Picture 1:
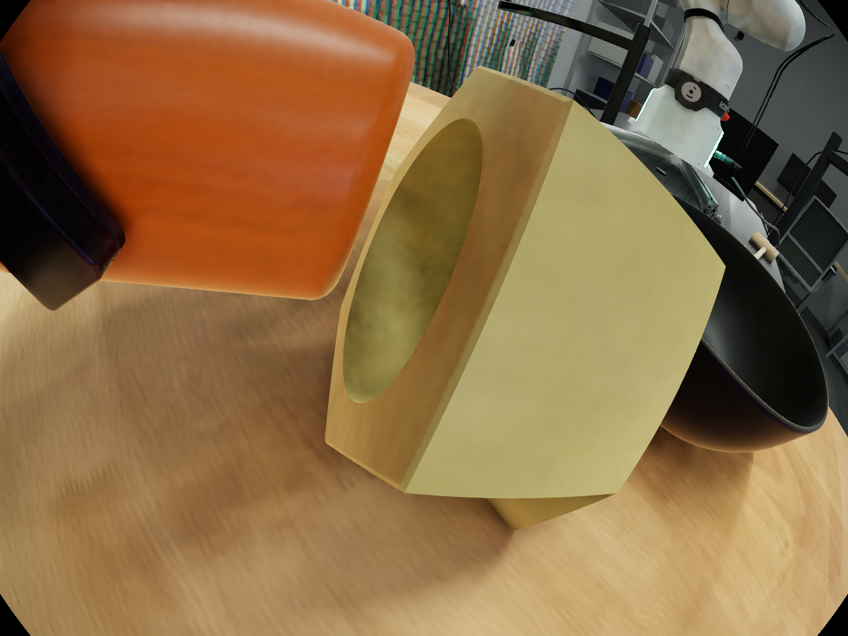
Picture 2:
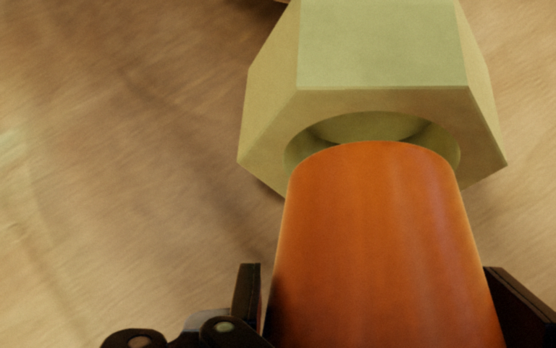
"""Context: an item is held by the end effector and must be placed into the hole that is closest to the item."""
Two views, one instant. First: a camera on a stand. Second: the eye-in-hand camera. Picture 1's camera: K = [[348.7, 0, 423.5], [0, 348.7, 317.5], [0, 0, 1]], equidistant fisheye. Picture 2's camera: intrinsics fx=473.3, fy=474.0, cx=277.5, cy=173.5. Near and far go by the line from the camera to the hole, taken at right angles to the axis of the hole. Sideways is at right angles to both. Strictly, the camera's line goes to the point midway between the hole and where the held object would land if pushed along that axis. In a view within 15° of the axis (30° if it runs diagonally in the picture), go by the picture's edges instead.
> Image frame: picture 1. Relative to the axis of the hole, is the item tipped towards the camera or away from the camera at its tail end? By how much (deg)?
1 degree away
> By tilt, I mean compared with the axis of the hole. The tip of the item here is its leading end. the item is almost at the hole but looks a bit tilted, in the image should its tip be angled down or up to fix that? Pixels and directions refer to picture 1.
its tip should be angled down.
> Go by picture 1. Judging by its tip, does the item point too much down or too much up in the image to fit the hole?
up
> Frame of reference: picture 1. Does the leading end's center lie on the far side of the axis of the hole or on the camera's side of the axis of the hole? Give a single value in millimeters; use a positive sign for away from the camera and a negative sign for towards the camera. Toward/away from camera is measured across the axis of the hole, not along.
-5
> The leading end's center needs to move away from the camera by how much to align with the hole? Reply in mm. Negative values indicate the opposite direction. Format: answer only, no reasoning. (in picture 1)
5
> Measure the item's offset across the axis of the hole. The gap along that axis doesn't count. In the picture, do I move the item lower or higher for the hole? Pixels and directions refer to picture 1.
Move it lower in the picture.
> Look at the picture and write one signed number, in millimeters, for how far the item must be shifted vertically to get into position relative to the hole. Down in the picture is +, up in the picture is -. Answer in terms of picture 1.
+15 mm
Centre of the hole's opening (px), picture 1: (394, 253)
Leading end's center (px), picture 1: (367, 169)
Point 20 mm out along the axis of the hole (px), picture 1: (312, 222)
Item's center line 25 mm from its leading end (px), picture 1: (252, 139)
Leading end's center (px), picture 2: (368, 174)
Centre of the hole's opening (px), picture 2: (368, 165)
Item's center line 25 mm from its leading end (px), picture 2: (372, 242)
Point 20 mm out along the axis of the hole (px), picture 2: (370, 210)
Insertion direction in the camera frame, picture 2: [0.07, -0.86, 0.51]
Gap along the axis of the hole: 14 mm
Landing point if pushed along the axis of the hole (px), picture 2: (367, 142)
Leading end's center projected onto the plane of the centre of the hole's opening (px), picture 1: (426, 195)
